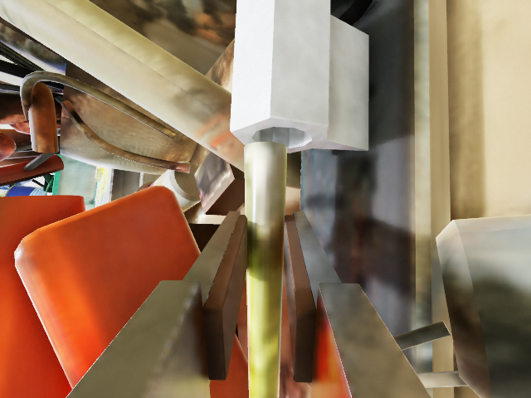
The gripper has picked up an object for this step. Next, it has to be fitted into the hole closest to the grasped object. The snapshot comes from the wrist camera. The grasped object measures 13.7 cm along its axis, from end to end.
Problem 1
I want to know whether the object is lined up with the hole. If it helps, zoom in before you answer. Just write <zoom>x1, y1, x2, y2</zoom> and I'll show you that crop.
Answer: <zoom>110, 70, 360, 320</zoom>
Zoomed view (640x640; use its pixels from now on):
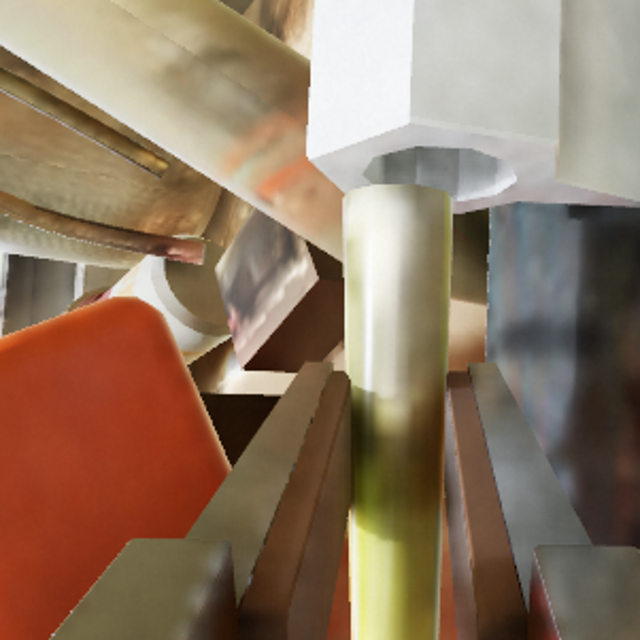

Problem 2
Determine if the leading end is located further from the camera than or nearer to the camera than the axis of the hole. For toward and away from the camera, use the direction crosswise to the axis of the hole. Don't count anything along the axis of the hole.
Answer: Further

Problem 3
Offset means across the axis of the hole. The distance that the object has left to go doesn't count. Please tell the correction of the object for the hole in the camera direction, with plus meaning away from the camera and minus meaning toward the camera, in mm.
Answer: -2.6 mm

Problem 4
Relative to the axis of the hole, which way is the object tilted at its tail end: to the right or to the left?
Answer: Right

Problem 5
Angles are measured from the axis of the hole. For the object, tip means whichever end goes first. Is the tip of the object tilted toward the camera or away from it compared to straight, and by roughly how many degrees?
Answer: Toward the camera, 4°

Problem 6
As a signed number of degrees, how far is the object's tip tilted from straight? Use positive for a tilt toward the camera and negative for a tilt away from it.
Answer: +4°
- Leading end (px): x=398, y=199
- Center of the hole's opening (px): x=439, y=177
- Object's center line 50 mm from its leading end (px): x=395, y=586
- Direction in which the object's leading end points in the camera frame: [0.01, -1.00, 0.03]
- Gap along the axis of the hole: 2.2 mm
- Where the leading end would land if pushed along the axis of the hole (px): x=398, y=182
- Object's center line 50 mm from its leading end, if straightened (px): x=381, y=595
